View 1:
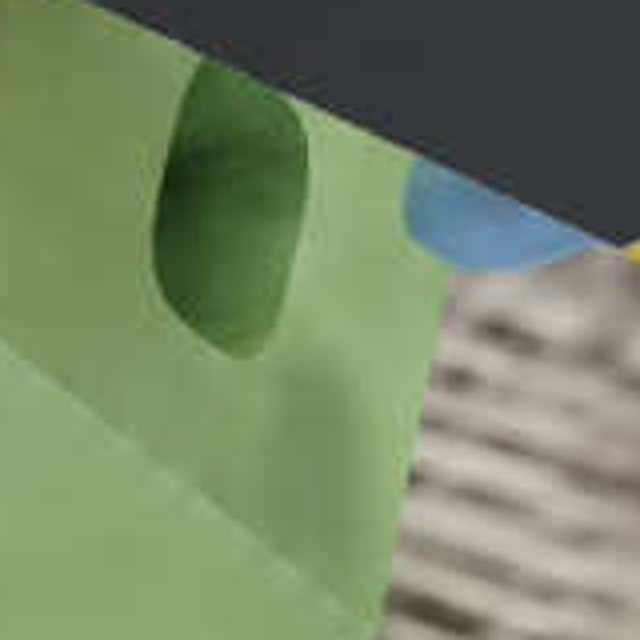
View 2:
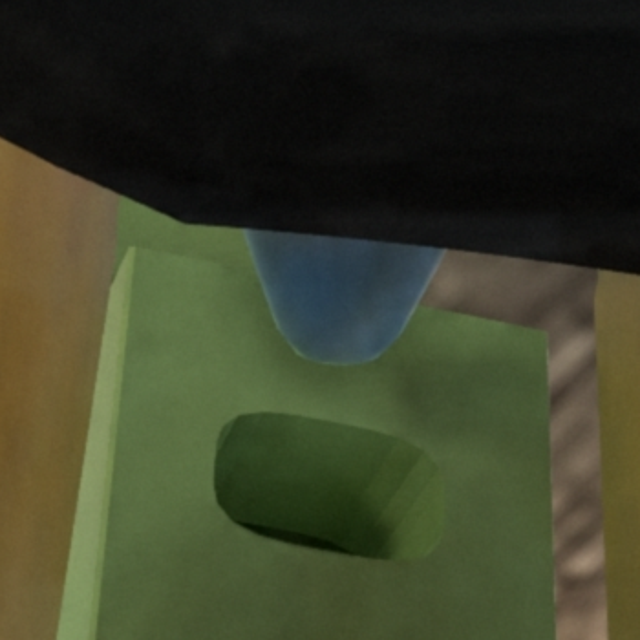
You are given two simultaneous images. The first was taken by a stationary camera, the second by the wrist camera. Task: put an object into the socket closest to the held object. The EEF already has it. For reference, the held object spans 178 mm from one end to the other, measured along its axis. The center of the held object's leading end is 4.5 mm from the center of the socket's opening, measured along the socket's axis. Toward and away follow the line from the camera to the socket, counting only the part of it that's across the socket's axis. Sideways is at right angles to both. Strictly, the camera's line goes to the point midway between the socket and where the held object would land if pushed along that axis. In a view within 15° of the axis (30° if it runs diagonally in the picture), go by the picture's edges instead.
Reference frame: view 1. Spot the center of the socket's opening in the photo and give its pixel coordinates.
(232, 203)
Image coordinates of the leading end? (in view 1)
(410, 230)
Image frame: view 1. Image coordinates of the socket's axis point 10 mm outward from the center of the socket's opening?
(411, 138)
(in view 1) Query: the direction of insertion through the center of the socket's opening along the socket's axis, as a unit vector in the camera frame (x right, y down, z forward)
[-0.71, 0.26, 0.66]
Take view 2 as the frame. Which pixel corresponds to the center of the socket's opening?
(330, 485)
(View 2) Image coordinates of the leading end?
(336, 347)
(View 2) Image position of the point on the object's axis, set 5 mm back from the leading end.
(340, 295)
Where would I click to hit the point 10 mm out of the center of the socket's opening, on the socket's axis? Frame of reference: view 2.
(386, 399)
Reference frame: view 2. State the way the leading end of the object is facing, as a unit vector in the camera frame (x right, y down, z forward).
[-0.04, 0.70, 0.72]
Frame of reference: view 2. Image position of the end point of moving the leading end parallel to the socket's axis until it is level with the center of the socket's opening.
(313, 385)
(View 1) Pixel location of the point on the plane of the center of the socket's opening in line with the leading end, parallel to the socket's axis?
(332, 257)
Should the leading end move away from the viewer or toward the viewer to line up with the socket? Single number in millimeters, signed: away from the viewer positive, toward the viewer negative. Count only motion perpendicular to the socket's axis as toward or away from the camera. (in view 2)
-5.1
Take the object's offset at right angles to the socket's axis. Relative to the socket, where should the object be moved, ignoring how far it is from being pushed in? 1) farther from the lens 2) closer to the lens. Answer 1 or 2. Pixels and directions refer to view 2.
2
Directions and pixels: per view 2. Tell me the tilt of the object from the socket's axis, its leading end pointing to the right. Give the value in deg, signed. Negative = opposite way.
15
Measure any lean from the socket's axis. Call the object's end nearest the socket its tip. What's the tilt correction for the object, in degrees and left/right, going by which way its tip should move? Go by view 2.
15° left
